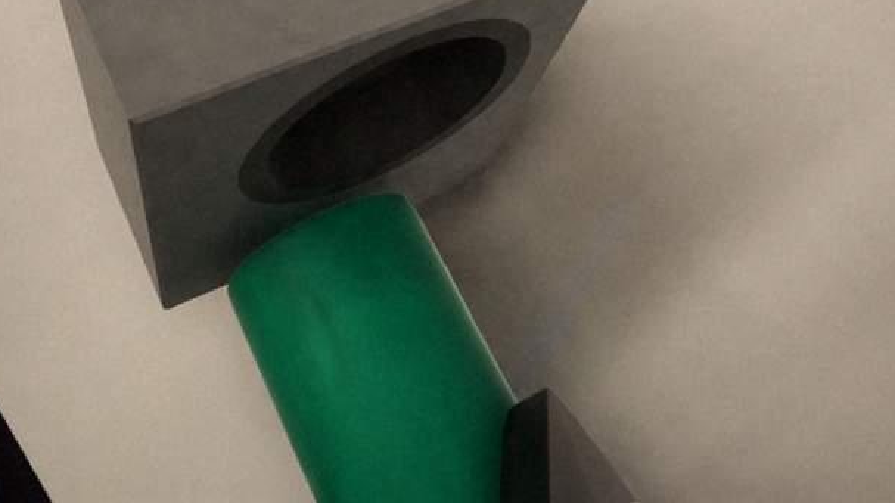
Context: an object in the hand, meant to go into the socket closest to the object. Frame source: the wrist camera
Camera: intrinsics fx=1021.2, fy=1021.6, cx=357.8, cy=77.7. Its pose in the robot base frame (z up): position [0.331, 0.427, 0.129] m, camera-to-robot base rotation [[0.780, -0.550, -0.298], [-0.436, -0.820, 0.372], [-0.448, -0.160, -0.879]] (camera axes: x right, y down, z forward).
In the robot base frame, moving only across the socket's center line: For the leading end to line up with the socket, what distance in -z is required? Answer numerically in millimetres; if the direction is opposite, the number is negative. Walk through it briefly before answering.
Move right ≈ 16.8 mm, along [0.93, 0.00, -0.37]
Move away from the camera ≈ -21.1 mm, along [-0.37, 0.00, -0.93]
z: 16.8 × -0.37 + -21.1 × -0.93 = 13.4 mm
Final answer: -13.4

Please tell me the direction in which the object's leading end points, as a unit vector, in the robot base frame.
[-0.01, 1.00, -0.02]

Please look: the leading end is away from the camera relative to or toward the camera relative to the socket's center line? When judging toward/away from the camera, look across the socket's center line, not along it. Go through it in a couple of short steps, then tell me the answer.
Leading end at [319, 244], socket at [388, 118]
Gap along the axis ≈ 5.5 mm
Pushed straight in, it lands at [304, 212]
Its miss has a component of 44.9 px away from the camera
Scale that way ≈ 2.13 px/mm
Offset = 44.9 / 2.13 = 21.1 mm
Final answer: Away

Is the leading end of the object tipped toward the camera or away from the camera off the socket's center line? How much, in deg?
Away, 1 deg

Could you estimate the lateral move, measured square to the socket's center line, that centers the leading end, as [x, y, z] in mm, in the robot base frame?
[23.5, 0.0, 13.3]

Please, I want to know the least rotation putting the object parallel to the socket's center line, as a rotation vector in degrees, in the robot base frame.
[1, 0, -1]
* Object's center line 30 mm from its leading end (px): [410, 432]
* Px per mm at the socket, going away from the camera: 2.5
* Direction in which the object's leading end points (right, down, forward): [-0.44, -0.81, 0.39]
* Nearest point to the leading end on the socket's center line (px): [407, 153]
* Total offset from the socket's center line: 27.0 mm
